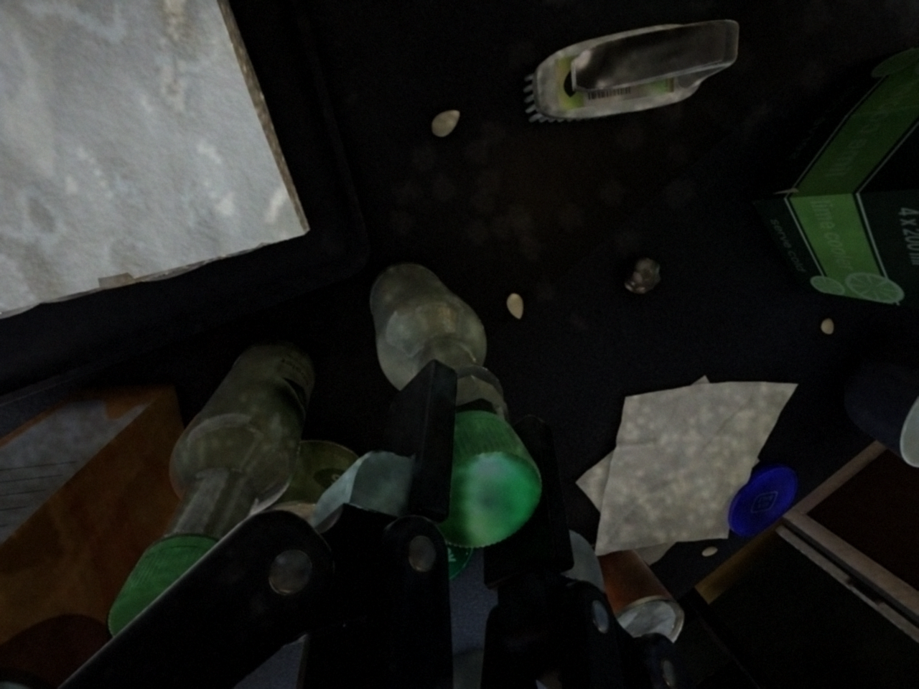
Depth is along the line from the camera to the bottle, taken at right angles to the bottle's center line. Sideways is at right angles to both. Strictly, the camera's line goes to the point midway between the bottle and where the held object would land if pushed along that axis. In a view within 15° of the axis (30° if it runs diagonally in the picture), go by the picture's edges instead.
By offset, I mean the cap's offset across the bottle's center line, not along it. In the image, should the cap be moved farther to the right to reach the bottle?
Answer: Yes

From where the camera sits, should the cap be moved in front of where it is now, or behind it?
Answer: behind
